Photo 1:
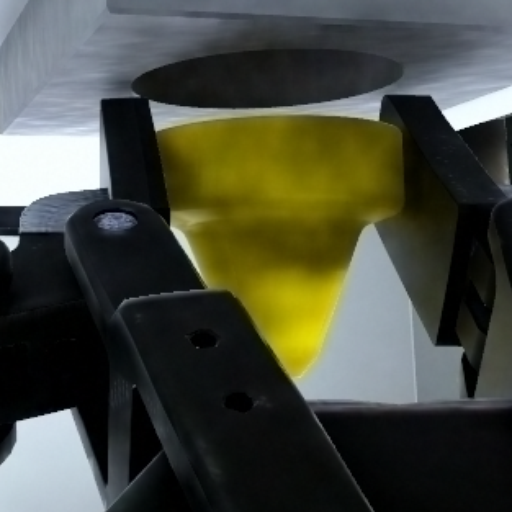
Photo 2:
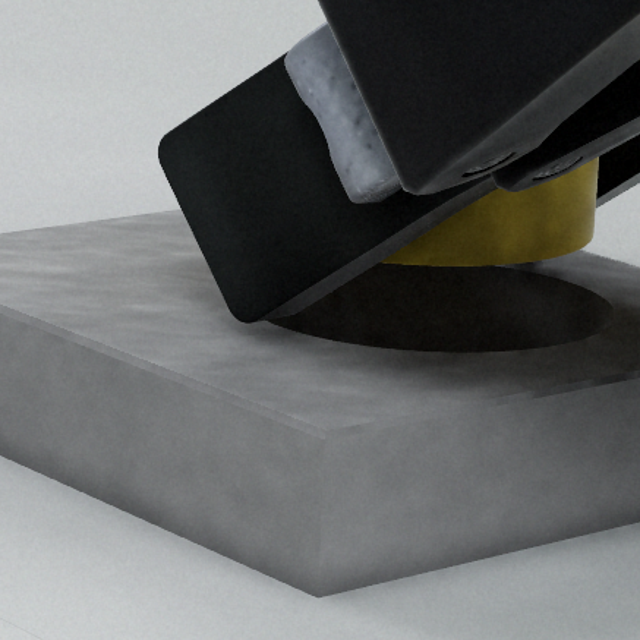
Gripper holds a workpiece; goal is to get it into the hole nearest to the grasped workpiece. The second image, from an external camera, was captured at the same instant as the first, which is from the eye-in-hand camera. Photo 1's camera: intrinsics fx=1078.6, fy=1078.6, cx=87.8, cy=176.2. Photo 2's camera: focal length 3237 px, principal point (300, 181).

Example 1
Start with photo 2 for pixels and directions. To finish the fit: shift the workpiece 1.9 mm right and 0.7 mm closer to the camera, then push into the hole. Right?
Yes. It's already straight, so go ahead.
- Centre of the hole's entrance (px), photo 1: (265, 82)
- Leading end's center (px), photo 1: (268, 138)
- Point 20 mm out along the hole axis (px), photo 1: (271, 216)
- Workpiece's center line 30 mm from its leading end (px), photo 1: (275, 341)
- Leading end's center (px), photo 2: (413, 225)
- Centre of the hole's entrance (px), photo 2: (427, 302)
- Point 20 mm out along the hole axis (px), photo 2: (436, 118)
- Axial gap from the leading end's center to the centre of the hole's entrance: 8.2 mm
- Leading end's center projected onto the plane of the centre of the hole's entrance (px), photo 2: (409, 300)
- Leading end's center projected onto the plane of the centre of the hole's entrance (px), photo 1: (266, 85)

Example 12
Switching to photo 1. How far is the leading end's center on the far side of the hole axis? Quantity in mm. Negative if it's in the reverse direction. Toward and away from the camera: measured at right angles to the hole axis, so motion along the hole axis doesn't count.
2.0

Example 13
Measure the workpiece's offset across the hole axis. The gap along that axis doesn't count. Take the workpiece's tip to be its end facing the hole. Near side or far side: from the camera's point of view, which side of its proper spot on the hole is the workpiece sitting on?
Far side
